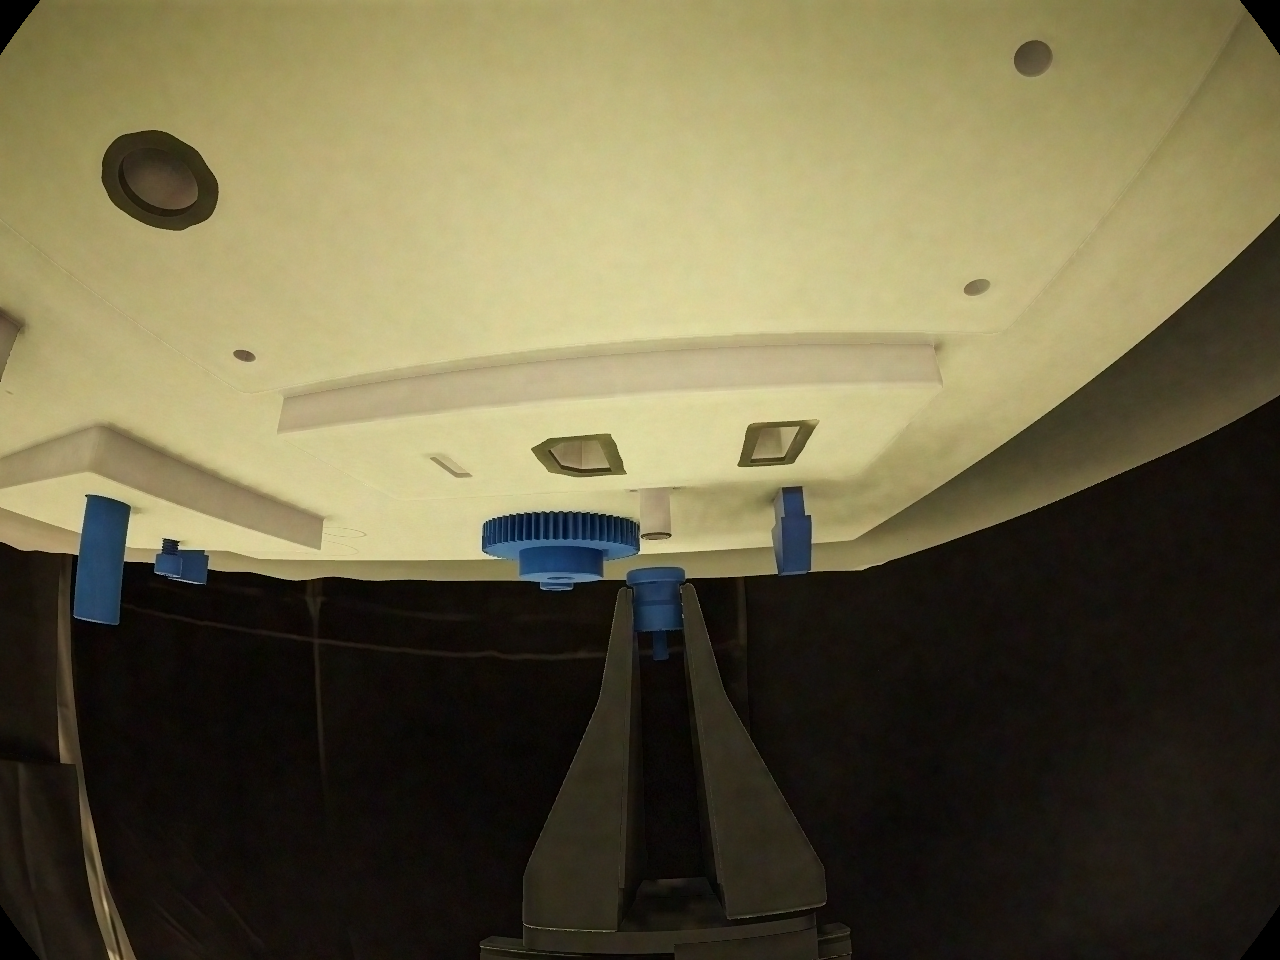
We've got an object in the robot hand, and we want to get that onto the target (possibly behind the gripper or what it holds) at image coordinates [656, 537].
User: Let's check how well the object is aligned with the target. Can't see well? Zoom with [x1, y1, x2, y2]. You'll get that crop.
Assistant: [540, 480, 780, 720]
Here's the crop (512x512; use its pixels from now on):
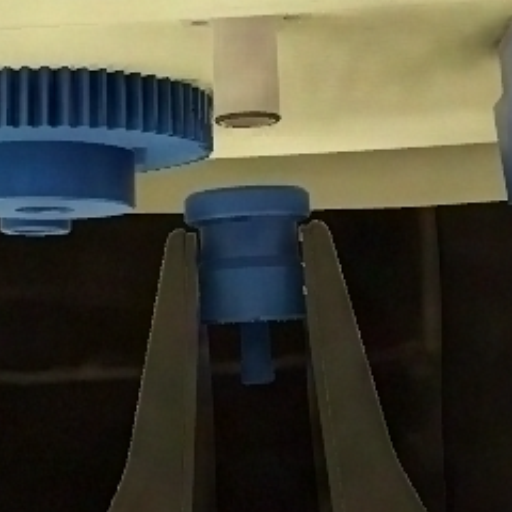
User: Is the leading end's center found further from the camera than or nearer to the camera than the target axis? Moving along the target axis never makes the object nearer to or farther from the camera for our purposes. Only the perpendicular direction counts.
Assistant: Nearer
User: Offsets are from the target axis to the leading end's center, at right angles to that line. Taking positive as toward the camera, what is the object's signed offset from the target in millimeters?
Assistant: +6.7 mm
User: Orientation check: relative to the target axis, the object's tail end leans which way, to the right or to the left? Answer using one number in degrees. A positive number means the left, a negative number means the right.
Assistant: -1
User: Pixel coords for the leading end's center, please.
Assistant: (246, 193)
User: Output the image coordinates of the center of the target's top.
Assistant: (247, 122)
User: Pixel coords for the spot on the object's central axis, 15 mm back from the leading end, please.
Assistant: (253, 319)
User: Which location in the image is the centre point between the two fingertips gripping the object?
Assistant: (255, 245)
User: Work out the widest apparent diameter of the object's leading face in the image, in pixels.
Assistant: 125
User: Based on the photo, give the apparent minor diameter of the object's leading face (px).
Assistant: 16
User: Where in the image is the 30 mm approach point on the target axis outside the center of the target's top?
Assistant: (257, 362)
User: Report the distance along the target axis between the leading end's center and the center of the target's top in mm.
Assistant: 9.7 mm
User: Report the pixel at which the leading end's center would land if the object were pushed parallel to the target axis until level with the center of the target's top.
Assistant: (243, 112)
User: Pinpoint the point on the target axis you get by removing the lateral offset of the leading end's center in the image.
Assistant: (251, 199)
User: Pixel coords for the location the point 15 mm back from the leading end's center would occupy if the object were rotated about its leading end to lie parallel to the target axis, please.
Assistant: (251, 320)
